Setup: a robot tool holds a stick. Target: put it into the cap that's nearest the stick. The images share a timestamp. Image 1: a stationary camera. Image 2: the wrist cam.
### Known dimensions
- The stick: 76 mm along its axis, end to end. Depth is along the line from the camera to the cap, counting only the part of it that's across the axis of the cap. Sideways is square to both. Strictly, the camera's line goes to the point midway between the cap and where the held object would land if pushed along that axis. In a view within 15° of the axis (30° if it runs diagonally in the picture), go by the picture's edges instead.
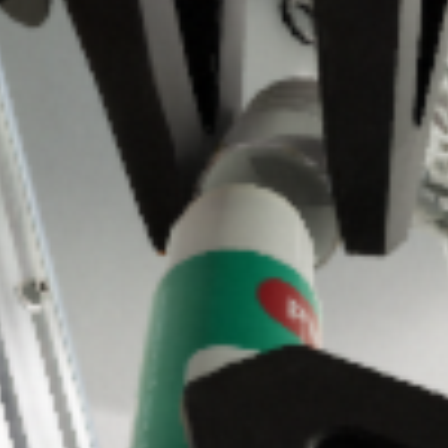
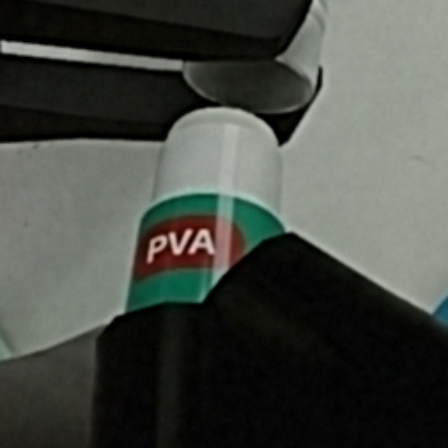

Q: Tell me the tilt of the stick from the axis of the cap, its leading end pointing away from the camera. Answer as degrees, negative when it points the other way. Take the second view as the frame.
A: 15
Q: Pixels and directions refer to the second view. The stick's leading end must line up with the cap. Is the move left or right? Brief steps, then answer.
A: Leading end at (223, 141), cap at (248, 81)
Gap along the axis ≈ 9.9 mm
Pushed straight in, it lands at (236, 81)
Its miss has a component of 11.7 px left
Scale that way ≈ 6.86 px/mm
Offset = 11.7 / 6.86 = 1.7 mm
Answer: Right
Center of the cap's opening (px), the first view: (268, 212)
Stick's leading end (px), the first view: (242, 236)
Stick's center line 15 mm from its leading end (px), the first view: (236, 313)
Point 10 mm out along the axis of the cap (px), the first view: (245, 250)
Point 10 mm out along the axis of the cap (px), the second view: (235, 142)
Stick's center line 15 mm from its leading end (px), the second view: (213, 229)
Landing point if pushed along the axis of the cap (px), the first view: (265, 199)
